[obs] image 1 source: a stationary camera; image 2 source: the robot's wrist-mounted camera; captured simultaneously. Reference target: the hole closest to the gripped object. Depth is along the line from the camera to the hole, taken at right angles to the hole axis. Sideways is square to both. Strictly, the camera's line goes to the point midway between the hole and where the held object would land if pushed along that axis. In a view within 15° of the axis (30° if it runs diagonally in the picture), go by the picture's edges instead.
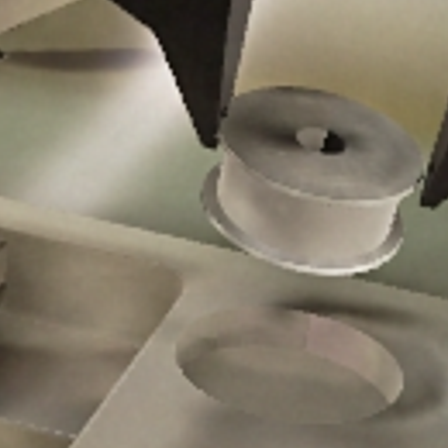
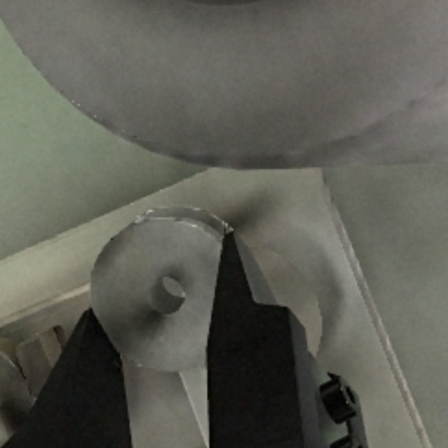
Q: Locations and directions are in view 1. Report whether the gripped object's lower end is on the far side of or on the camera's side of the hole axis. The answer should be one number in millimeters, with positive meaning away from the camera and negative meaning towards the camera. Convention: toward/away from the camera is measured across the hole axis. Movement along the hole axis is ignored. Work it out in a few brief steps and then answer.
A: View 1: leading end at (302, 212), hole at (289, 360)
View 2: leading end at (180, 278), hole at (248, 322)
Let g be the gap along the axis, d the offset away from view 1's camera, and s the offset to the right in view 1
s ≈ -1.5 mm
In view 1 it looks 18.2 mm out along the axis: 0.88 g + 0.47 d = 18.2
In view 2 it looks -11.8 mm across the axis (down is positive): -1.0 d - 0.05 s = -11.8
Solving: g = 14.3 mm, d = 11.9 mm
Answer: 11.9

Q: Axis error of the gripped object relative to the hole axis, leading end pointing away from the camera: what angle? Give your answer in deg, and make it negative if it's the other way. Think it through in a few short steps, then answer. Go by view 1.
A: Leading end at (302, 212)
10 mm back along its center line: (321, 144)
If it were straight, that would be at (315, 136)
The difference has a component of 5.0 px towards the camera
At about 2.54 px/mm, that's 5.0 / 2.54 = 2.0 mm
Its tail end leans asin(2.0 / 10) = 12° that way, so its leading end points away from the camera
Answer: 12

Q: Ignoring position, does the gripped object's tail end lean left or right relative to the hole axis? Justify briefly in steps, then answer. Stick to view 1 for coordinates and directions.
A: Leading end at (302, 212)
10 mm back along its center line: (321, 144)
If it were straight, that would be at (315, 136)
The difference has a component of 6.8 px right
At about 8.24 px/mm, that's 6.8 / 8.24 = 0.8 mm
Its tail end leans asin(0.8 / 10) = 5° that way, so its leading end points left
Answer: Right
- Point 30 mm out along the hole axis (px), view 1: (331, 123)
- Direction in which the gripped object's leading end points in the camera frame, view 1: [-0.24, 0.84, 0.48]
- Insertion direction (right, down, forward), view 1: [-0.17, 0.94, 0.30]
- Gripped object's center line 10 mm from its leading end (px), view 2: (166, 294)
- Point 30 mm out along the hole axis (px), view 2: (183, 354)
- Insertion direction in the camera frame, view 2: [0.31, -0.01, 0.95]
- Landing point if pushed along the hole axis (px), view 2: (211, 268)
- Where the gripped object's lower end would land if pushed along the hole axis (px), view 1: (284, 315)
